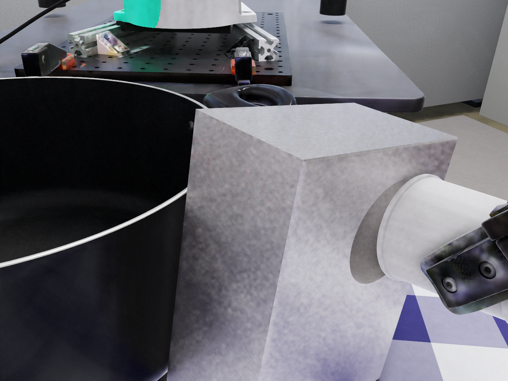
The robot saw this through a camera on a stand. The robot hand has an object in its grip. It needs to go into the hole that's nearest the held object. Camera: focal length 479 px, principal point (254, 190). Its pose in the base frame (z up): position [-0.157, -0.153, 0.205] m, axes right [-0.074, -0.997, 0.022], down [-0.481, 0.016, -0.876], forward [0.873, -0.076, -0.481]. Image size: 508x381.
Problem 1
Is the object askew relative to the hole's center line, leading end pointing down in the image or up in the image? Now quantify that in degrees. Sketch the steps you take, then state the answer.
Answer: Leading end at (413, 226)
10 mm back along its center line: (435, 235)
If it were straight, that would be at (435, 238)
The difference has a component of 2.7 px up in the image
At about 2.59 px/mm, that's 2.7 / 2.59 = 1.0 mm
Its rear end leans asin(1.0 / 10) = 6° that way, so its leading end points down in the image
So: Down, 6 degrees

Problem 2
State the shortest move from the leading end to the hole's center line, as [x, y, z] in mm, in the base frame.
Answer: [-4.8, 6.7, -1.9]

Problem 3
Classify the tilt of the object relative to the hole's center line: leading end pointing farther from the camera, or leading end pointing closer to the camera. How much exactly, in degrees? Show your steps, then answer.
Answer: Leading end at (413, 226)
10 mm back along its center line: (435, 235)
If it were straight, that would be at (435, 238)
The difference has a component of 1.1 px closer to the camera
At about 0.99 px/mm, that's 1.1 / 0.99 = 1.1 mm
Its rear end leans asin(1.1 / 10) = 6° that way, so its leading end points farther from the camera
So: Farther, 6 degrees

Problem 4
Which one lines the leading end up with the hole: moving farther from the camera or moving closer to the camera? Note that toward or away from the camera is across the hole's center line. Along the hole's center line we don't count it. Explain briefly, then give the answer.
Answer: Leading end at (413, 226), hole at (389, 232)
Gap along the axis ≈ 5.2 mm
Pushed straight in, it lands at (402, 221)
Its miss has a component of 6.2 px farther from the camera
Scale that way ≈ 1.09 px/mm
Offset = 6.2 / 1.09 = 5.7 mm
So: Closer

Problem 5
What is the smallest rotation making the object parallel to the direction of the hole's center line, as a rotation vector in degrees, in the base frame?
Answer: [5, -7, 2]

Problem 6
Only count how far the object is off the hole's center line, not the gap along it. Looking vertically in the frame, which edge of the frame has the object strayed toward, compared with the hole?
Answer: The top edge

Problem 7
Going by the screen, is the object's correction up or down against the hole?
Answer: The correction is down on the screen.

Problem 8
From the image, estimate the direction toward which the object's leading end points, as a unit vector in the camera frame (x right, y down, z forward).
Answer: [-0.61, -0.26, 0.75]

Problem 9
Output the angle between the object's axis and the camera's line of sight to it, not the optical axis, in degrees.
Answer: 60 degrees

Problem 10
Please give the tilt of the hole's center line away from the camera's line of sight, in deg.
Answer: 64 degrees

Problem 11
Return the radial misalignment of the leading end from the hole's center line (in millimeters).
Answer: 8.5 mm

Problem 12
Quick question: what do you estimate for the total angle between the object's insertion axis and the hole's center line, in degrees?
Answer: 9 degrees
